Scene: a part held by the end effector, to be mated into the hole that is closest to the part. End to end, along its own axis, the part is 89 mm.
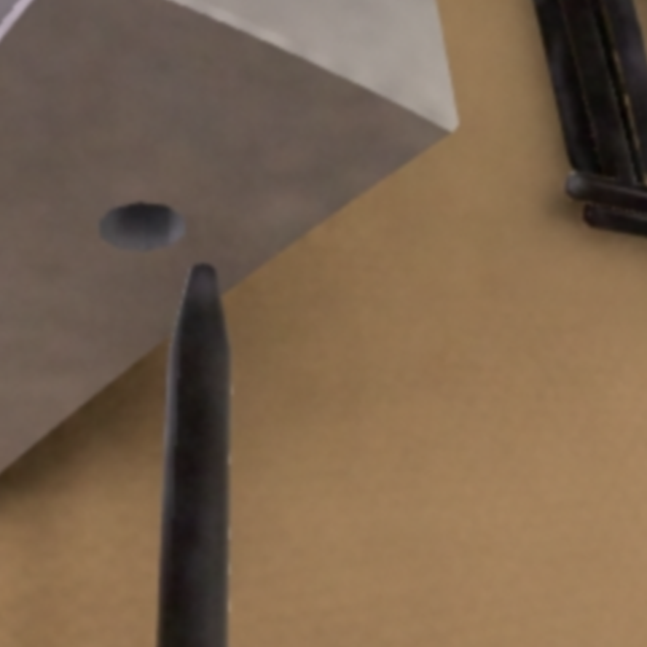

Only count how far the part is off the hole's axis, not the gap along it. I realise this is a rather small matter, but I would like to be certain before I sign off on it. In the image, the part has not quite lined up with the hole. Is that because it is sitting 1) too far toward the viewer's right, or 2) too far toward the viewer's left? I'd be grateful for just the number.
1
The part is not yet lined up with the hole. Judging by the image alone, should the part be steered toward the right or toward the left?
Toward the left
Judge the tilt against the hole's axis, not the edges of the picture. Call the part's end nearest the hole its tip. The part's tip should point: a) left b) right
a
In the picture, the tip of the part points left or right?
right
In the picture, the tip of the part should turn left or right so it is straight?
left
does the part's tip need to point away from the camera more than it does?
no
